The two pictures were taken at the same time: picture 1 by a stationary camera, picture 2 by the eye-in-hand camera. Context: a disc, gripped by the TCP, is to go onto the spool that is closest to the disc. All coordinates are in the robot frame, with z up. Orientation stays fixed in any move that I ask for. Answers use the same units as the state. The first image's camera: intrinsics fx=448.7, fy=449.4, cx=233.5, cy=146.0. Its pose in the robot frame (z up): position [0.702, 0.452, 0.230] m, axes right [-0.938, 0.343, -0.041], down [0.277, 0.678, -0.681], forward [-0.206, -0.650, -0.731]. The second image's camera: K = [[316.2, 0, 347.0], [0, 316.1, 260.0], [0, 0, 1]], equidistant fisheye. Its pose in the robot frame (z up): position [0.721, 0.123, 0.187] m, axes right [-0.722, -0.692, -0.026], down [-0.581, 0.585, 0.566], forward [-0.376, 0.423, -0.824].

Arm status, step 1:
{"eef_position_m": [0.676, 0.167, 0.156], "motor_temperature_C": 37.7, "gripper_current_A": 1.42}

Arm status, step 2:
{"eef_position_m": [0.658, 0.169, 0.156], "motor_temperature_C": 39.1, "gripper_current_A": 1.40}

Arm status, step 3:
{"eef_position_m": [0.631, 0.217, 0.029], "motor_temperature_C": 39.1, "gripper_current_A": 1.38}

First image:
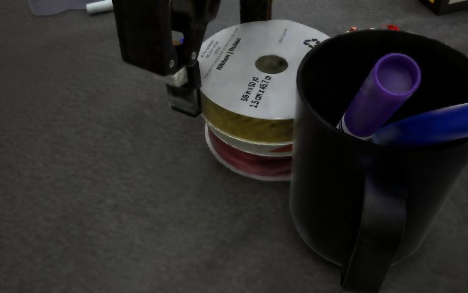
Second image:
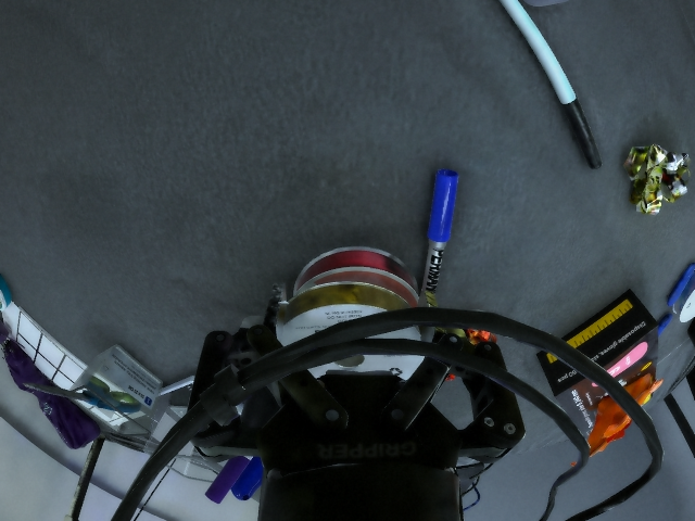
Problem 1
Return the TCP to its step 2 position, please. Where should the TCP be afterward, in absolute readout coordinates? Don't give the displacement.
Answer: [0.658, 0.169, 0.156]
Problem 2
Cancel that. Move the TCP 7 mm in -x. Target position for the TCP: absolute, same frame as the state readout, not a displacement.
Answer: [0.624, 0.217, 0.029]
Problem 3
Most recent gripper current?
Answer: 1.38 A
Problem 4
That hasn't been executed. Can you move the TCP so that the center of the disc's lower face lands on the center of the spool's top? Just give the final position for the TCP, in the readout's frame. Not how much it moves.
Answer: [0.626, 0.214, 0.016]
